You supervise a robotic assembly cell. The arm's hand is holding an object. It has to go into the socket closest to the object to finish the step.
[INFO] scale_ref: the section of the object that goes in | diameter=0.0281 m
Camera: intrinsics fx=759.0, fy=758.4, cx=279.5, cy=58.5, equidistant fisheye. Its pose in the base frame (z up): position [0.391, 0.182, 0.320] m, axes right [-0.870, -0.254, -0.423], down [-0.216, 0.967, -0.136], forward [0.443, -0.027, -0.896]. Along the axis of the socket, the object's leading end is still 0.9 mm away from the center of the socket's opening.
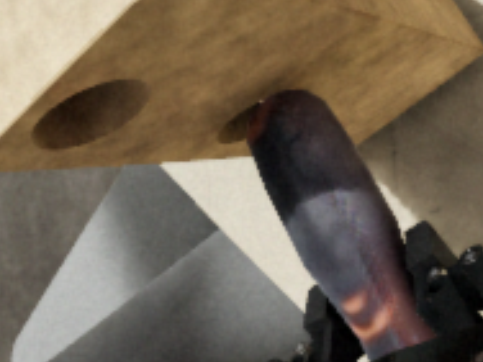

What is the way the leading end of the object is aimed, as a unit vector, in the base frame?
[0.74, -0.68, -0.02]

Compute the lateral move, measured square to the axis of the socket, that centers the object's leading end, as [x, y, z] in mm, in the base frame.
[6.9, 7.6, -10.6]

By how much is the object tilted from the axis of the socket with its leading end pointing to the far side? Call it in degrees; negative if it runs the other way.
1
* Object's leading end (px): (272, 98)
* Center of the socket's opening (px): (260, 118)
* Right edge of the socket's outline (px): (303, 94)
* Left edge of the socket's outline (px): (217, 141)
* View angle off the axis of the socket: 73°
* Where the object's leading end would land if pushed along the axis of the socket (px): (271, 96)
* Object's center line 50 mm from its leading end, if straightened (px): (359, 250)
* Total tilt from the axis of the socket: 1°
